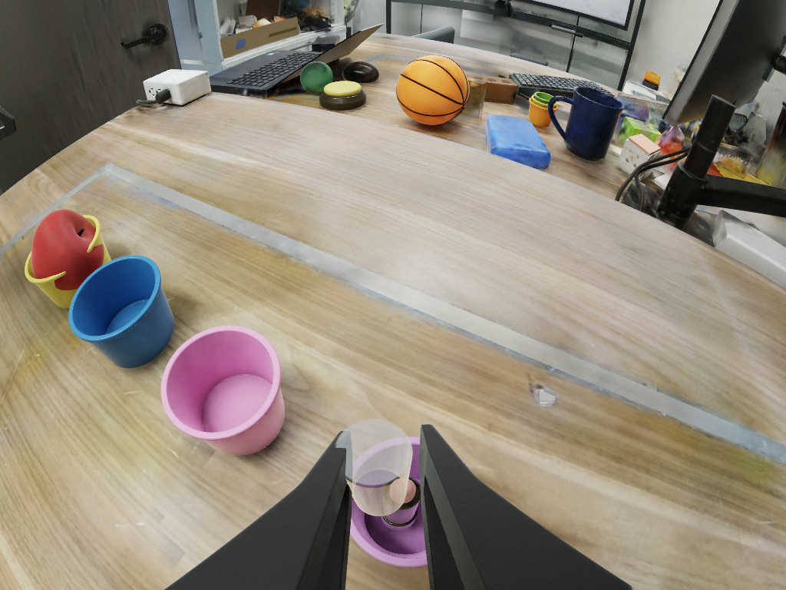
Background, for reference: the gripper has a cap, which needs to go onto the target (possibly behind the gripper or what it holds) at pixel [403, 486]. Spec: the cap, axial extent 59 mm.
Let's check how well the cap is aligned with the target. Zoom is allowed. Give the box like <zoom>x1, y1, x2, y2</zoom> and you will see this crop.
<zoom>340, 430, 440, 530</zoom>
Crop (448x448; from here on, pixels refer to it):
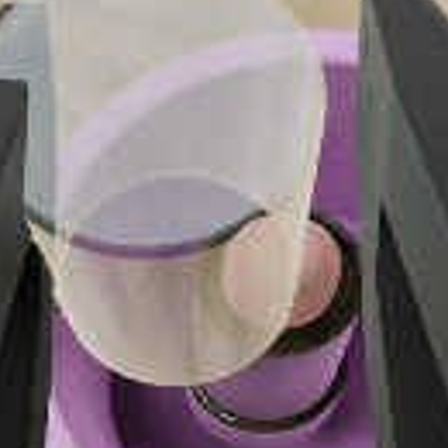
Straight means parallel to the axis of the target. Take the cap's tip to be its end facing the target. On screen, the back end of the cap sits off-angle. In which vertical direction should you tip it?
Up
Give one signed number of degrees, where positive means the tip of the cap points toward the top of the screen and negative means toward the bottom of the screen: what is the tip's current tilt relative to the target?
2
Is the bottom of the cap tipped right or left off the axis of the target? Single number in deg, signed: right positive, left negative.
1
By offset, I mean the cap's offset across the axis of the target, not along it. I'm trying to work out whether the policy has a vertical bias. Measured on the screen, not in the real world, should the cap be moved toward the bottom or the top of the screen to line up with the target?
Top
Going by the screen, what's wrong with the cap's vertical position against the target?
It's low
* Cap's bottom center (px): [177, 280]
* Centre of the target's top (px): [284, 254]
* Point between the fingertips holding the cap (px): [204, 61]
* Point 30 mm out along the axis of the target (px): [305, 159]
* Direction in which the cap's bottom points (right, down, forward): [-0.02, 0.63, 0.78]
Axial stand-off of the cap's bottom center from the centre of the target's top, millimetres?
Hard to tell when looking along the axis: roughly 0 to 13 mm. A side view would settle it.
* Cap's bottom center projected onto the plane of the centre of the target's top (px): [178, 283]
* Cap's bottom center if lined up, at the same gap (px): [284, 251]
